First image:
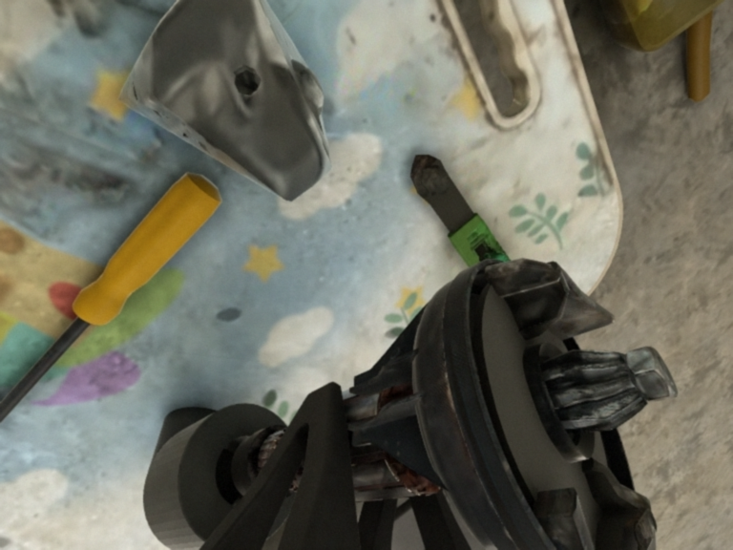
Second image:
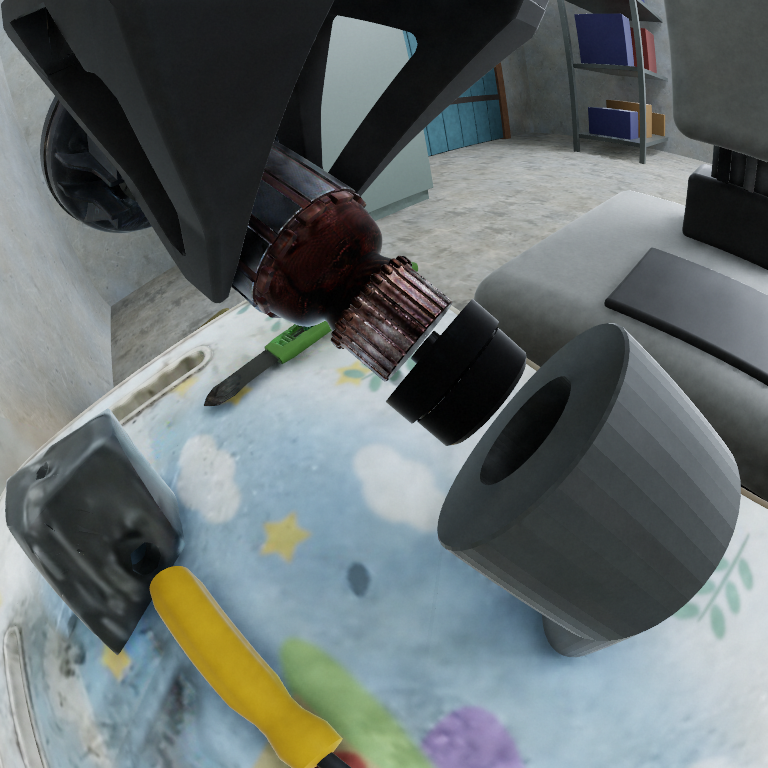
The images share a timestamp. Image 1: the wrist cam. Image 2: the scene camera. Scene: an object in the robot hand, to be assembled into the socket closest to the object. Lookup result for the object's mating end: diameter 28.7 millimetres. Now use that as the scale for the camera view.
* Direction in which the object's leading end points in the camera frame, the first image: [-0.69, 0.42, 0.60]
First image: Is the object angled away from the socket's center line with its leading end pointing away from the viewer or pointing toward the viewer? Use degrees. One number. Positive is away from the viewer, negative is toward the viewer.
0
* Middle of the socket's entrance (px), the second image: (523, 429)
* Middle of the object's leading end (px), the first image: (257, 465)
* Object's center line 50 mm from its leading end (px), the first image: (327, 449)
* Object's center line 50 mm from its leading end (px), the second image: (316, 258)
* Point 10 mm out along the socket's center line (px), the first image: (257, 466)
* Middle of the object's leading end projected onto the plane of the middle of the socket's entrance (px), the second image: (523, 430)
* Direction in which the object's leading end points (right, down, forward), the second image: [0.76, 0.65, -0.05]
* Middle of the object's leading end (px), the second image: (488, 401)
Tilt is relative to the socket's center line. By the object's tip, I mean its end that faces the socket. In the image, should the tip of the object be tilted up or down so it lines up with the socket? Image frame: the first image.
down
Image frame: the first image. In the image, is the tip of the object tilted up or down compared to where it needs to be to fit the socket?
up
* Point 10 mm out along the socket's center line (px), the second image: (489, 401)
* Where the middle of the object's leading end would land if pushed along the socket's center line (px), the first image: (246, 469)
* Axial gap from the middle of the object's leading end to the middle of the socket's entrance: 10.1 mm
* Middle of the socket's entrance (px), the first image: (246, 470)
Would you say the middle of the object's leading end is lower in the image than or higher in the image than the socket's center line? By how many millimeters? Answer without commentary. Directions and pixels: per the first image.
Higher, 0.3 mm
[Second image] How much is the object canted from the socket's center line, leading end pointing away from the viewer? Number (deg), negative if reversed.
1
